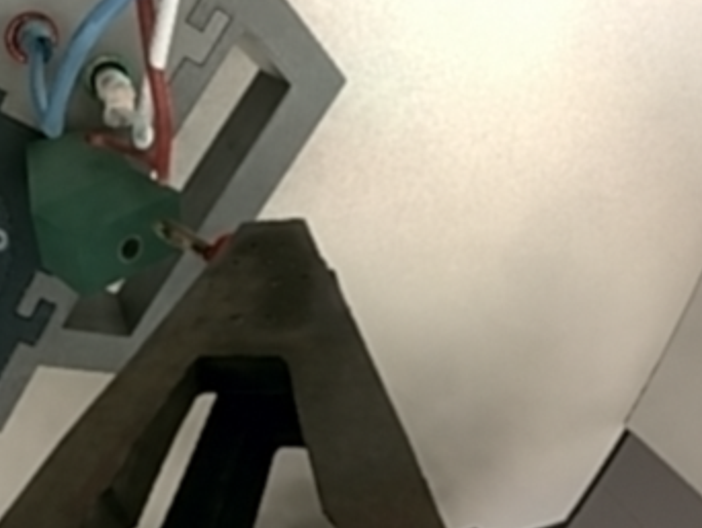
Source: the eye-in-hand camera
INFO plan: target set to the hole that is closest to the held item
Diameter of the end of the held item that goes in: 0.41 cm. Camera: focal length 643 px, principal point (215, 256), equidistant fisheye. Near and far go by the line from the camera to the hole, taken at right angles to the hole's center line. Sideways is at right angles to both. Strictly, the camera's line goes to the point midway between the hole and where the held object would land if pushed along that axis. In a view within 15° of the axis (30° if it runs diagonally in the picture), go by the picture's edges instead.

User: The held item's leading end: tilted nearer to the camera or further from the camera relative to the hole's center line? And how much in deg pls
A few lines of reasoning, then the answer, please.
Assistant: Leading end at (155, 223)
10 mm back along its center line: (190, 243)
If it were straight, that would be at (189, 241)
The difference has a component of 2.1 px further from the camera
At about 3.55 px/mm, that's 2.1 / 3.55 = 0.6 mm
Its rear end leans asin(0.6 / 10) = 3° that way, so its leading end points nearer to the camera
Answer: Nearer, 3 degrees

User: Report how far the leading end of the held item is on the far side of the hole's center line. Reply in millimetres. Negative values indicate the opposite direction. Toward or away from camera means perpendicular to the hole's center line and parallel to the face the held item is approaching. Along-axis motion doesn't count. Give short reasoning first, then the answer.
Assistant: Leading end at (155, 223), hole at (130, 248)
Gap along the axis ≈ 2.2 mm
Pushed straight in, it lands at (149, 219)
Its miss has a component of 1.0 px further from the camera
Scale that way ≈ 3.6 px/mm
Offset = 1.0 / 3.6 = 0.3 mm
Answer: +0.3

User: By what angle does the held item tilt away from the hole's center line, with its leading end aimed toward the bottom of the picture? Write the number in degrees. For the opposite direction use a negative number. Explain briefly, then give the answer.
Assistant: Leading end at (155, 223)
10 mm back along its center line: (190, 243)
If it were straight, that would be at (189, 241)
The difference has a component of 0.9 px toward the bottom of the picture
At about 5.36 px/mm, that's 0.9 / 5.36 = 0.2 mm
Its rear end leans asin(0.2 / 10) = 1° that way, so its leading end points toward the top of the picture
Answer: -1

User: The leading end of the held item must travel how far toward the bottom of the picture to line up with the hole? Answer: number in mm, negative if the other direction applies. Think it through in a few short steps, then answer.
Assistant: Leading end at (155, 223), hole at (130, 248)
Gap along the axis ≈ 2.2 mm
Pushed straight in, it lands at (149, 219)
Its miss has a component of 34.7 px toward the top of the picture
Scale that way ≈ 5.04 px/mm
Offset = 34.7 / 5.04 = 6.9 mm
Answer: +6.9

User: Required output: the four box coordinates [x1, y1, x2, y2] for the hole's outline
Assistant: [120, 237, 140, 260]

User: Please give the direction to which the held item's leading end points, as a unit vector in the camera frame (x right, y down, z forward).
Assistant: [-0.70, -0.41, 0.58]
